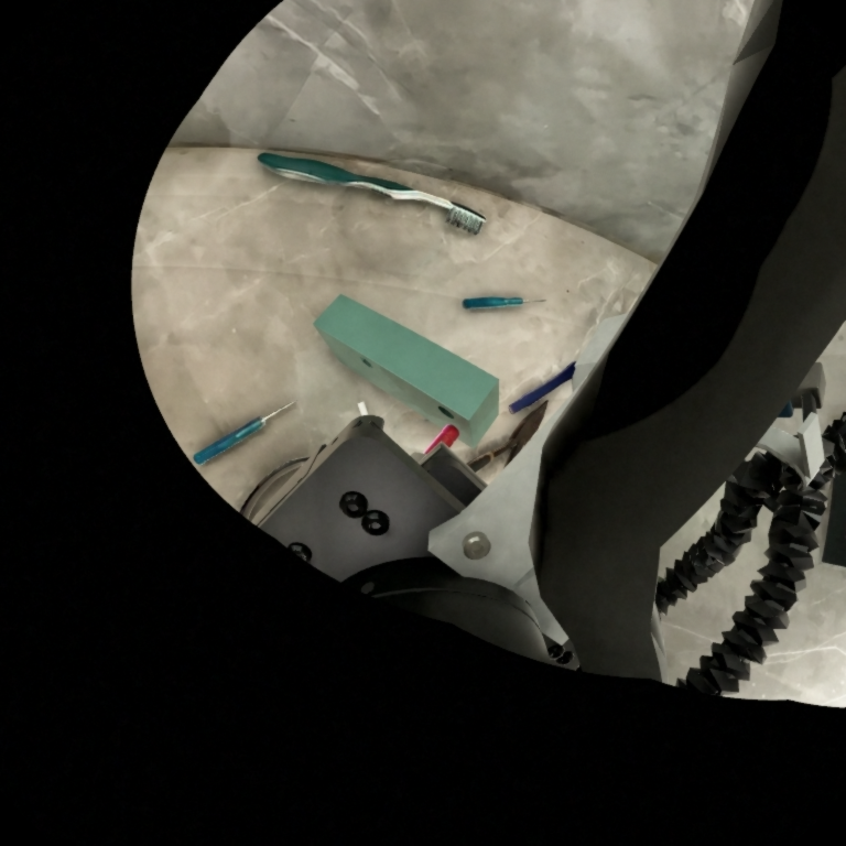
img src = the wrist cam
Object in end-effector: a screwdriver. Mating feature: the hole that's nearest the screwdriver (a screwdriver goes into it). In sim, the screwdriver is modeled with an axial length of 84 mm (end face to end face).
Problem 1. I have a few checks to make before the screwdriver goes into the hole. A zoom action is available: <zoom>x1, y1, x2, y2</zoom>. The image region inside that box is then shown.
<zoom>380, 360, 500, 480</zoom>
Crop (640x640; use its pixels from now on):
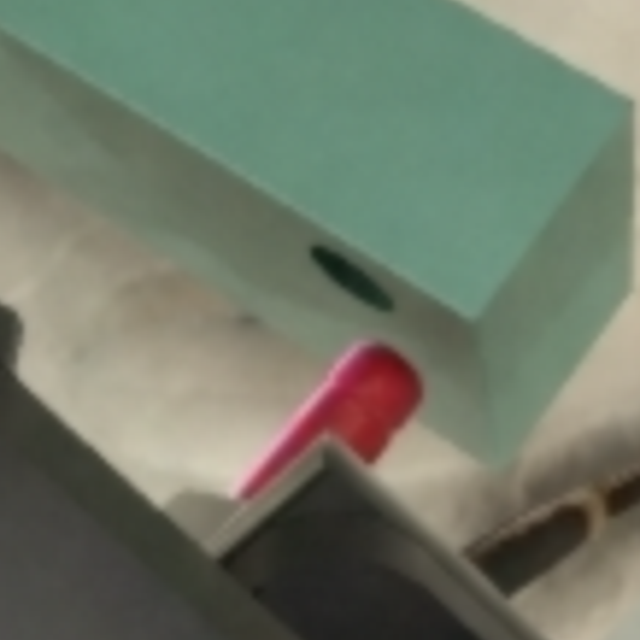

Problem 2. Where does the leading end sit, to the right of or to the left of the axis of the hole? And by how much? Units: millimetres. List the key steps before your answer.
Leading end at [402, 356], hole at [351, 279]
Gap along the axis ≈ 3.5 mm
Pushed straight in, it lands at [424, 326]
Its miss has a component of 87.0 px to the right
Scale that way ≈ 10.92 px/mm
Offset = 87.0 / 10.92 = 8.0 mm
Answer: 8.0 mm right

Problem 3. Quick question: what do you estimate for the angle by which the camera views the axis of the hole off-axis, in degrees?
76

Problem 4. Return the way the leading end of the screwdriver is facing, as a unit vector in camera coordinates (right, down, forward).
[0.63, -0.76, 0.12]

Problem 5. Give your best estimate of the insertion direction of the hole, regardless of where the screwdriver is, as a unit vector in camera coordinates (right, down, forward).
[0.60, -0.78, 0.19]

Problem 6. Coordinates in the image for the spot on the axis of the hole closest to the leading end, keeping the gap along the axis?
[329, 308]
